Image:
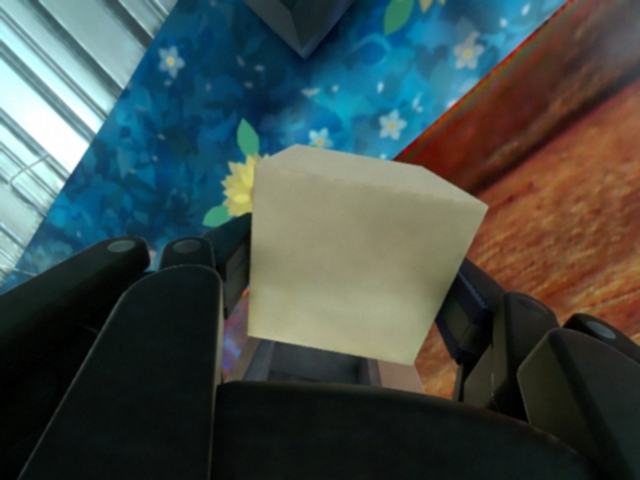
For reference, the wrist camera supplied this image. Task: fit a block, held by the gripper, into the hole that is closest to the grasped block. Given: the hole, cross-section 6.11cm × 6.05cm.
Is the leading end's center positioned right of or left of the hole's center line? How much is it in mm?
0.5 mm left

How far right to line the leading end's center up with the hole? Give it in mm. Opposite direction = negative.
0.5

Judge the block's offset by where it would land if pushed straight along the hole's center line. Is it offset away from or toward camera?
Toward

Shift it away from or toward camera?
Away

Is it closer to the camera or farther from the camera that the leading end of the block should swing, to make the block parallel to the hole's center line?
Closer
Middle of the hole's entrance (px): (317, 370)
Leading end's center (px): (332, 297)
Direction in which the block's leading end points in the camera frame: [-0.16, 0.88, 0.44]
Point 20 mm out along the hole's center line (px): (323, 340)
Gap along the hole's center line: 52.1 mm
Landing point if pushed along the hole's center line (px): (312, 386)
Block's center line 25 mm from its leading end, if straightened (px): (344, 247)
